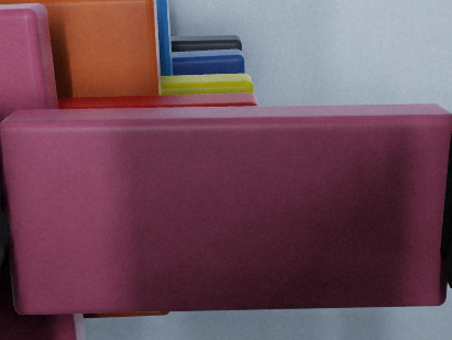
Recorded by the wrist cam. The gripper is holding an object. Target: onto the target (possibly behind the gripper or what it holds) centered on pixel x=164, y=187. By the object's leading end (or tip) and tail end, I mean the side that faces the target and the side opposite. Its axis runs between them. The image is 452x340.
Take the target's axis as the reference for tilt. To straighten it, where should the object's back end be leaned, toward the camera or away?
It should be leaned away from the camera.
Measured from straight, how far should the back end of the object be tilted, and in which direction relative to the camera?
2°, away from the camera
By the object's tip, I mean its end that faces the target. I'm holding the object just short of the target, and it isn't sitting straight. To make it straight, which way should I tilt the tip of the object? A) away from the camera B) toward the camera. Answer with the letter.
B
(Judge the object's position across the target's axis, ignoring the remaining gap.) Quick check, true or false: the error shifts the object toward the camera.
True
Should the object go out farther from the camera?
Yes
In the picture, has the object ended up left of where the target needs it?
No
